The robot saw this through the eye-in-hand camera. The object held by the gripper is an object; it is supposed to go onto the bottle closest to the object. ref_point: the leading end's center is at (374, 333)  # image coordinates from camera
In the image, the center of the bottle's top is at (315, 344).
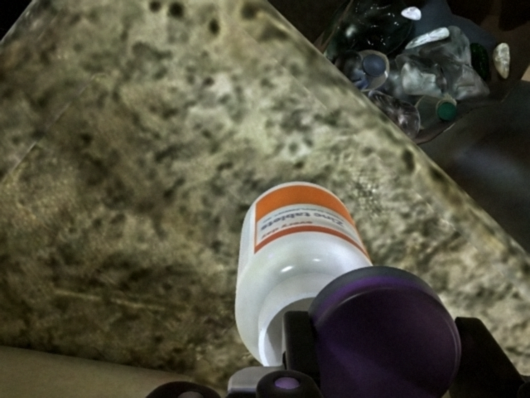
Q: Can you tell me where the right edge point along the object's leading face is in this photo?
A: (446, 315)
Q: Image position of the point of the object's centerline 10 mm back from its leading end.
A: (381, 351)
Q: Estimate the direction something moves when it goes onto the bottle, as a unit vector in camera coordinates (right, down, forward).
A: [-0.01, -0.27, 0.96]
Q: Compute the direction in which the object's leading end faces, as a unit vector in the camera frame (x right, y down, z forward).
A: [0.00, -0.26, 0.97]
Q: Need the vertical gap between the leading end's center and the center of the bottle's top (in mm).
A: 14
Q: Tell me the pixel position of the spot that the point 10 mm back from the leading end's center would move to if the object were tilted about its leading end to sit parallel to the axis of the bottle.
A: (381, 351)
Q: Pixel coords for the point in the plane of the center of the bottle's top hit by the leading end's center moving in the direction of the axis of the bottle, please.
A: (366, 310)
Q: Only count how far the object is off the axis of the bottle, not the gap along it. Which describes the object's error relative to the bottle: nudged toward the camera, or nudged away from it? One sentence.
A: It's nudged toward the camera.
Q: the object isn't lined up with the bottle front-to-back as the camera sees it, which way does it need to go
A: back, away from the camera
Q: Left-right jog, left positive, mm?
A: 17 mm
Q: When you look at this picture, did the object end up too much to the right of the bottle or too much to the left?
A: right
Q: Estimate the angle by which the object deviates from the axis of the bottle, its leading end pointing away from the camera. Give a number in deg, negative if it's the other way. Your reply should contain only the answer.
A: 1
